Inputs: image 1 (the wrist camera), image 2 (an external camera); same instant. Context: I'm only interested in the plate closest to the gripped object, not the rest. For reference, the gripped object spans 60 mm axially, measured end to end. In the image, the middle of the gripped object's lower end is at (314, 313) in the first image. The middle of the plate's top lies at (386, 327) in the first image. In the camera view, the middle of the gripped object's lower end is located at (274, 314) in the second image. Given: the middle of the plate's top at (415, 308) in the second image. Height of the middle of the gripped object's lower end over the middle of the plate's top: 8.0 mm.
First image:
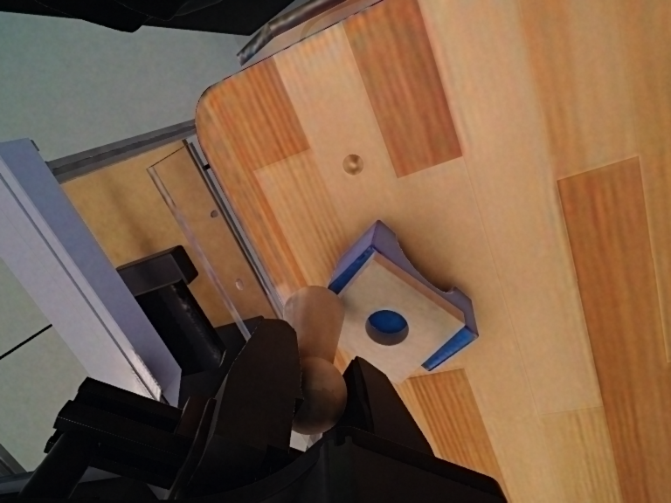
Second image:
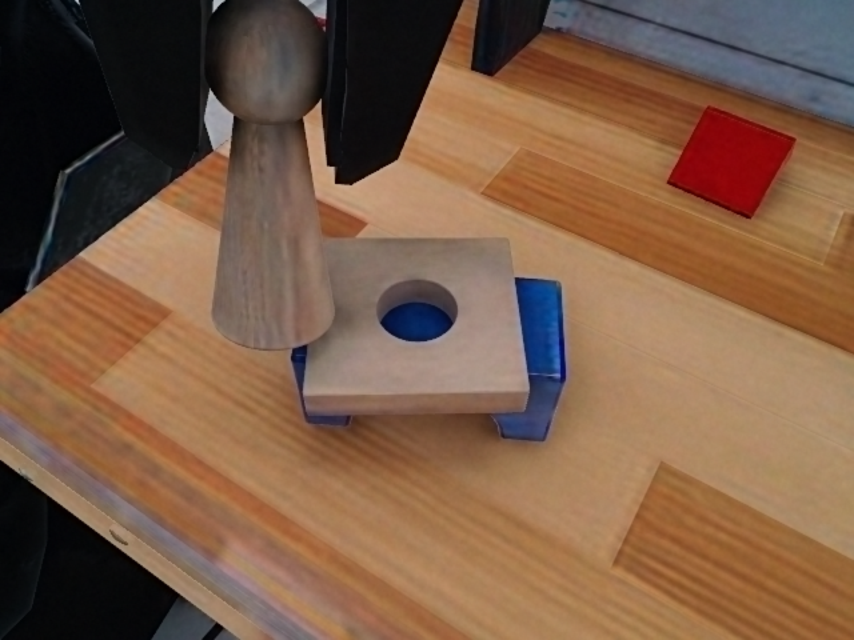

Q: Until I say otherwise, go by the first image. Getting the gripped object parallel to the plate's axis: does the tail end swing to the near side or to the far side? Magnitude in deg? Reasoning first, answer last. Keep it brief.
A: If it were straight, the gripped object would be seen about 37° from end-on
It's seen about 26° from end-on
Its tail end leans 37 - 26 = 11° to the near side, so its leading end points to the far side
Answer: Far side, 11 deg
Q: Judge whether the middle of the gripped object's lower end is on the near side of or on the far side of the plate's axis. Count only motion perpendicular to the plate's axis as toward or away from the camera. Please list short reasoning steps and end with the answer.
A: The first image: leading end at (314, 313), plate at (386, 327)
The second image: leading end at (274, 314), plate at (415, 308)
Let g be the gap along the axis, d the offset away from the first image's camera, and s the offset to the right in the first image
s ≈ -29.2 mm
In the first image it looks -1.5 mm out along the axis: 0.59 g + 0.8 d + 0.12 s = -1.5
In the second image it looks -1.5 mm out along the axis: 0.63 g - 0.71 d + 0.32 s = -1.5
Solving: g = 8.3 mm, d = -3.6 mm
Answer: Near side
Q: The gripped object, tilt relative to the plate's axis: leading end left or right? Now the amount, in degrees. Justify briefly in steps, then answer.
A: Leading end at (314, 313)
50 mm back along its center line: (310, 394)
If it were straight, that would be at (273, 413)
The difference has a component of 32.5 px right
At about 3.59 px/mm, that's 32.5 / 3.59 = 9.1 mm
Its tail end leans asin(9.1 / 50) = 10° that way, so its leading end points left
Answer: Left, 10 deg
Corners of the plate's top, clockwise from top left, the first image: (372, 259), (467, 325), (398, 387), (312, 330)
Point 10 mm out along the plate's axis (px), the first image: (384, 343)
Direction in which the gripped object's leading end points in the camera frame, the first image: [-0.03, -0.30, 0.95]
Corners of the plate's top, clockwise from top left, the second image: (317, 236), (510, 236), (531, 392), (301, 394)
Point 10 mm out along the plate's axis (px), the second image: (415, 277)
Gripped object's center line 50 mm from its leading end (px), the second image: (267, 60)
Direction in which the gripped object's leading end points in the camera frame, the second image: [-0.11, 0.79, 0.60]
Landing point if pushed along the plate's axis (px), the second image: (279, 338)
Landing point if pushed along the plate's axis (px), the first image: (318, 302)
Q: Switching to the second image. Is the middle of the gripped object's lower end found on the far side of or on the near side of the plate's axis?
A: Near side
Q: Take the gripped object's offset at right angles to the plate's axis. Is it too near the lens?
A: Yes
